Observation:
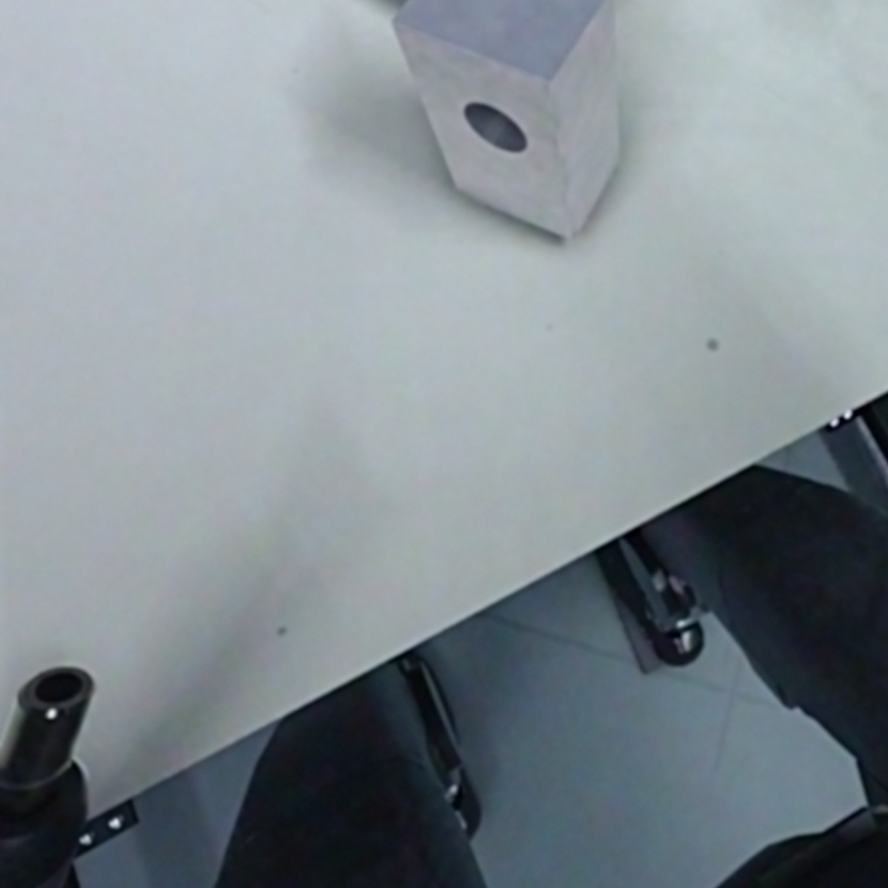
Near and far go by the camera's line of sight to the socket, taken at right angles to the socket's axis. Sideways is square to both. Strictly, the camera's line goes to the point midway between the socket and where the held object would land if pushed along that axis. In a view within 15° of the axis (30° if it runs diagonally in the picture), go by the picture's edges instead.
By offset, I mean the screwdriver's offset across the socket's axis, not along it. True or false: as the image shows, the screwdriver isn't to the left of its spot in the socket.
False
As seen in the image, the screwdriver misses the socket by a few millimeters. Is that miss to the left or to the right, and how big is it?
To the left, 6.3 mm
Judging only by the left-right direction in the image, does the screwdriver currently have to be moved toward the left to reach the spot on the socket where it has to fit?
No
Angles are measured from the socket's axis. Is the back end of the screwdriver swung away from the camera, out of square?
Yes
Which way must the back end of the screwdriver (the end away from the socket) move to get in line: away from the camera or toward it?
Toward it
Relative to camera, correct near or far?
Far
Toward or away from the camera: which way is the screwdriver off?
Toward the camera
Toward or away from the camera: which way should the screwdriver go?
Away from the camera
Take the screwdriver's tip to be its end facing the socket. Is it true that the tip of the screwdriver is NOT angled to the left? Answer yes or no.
no
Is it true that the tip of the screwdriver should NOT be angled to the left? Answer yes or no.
yes
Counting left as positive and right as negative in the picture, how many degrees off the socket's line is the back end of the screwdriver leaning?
-11°
